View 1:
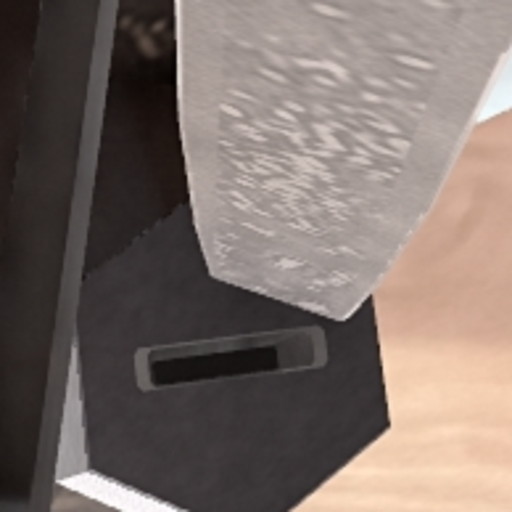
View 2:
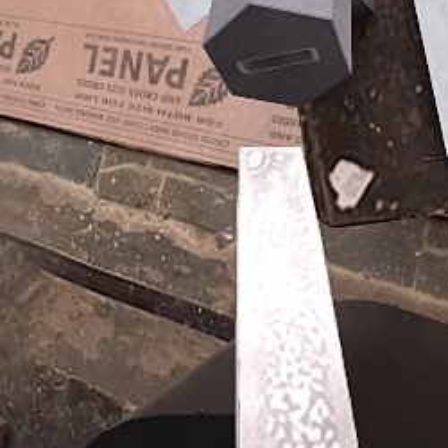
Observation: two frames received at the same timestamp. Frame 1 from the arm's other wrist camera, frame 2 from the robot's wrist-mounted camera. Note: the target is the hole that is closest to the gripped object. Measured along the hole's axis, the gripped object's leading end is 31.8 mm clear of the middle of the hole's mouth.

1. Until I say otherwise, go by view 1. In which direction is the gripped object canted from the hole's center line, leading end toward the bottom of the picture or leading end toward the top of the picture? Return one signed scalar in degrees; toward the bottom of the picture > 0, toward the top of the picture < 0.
4

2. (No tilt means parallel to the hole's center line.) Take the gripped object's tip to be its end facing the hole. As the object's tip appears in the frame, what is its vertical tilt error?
Tip tilted down

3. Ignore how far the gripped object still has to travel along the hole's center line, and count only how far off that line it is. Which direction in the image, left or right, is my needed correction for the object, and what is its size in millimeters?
Left, 0.8 mm

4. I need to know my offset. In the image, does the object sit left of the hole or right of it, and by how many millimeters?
Right of it, 0.8 mm

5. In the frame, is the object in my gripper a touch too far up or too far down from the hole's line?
up

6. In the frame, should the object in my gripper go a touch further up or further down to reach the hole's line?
down

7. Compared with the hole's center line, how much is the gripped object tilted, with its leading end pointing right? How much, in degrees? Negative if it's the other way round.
9

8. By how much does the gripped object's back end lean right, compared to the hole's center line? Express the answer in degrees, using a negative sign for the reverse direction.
-9

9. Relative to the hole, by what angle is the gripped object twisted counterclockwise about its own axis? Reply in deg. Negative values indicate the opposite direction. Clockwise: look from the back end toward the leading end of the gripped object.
-27

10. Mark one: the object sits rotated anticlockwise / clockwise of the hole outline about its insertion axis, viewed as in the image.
clockwise
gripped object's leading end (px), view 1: (279, 288)
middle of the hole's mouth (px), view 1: (231, 357)
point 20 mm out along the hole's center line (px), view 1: (256, 345)
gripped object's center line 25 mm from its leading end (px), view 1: (287, 251)
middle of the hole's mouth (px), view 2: (277, 60)
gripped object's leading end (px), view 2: (270, 149)
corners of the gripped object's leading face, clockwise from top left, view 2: (238, 146), (302, 146), (301, 152), (238, 152)
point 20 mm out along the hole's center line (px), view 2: (272, 106)
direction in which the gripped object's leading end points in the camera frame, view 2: [-0.10, -0.79, 0.61]
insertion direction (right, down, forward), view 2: [0.07, -0.77, 0.64]
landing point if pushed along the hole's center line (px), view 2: (278, 74)
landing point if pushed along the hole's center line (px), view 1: (238, 312)
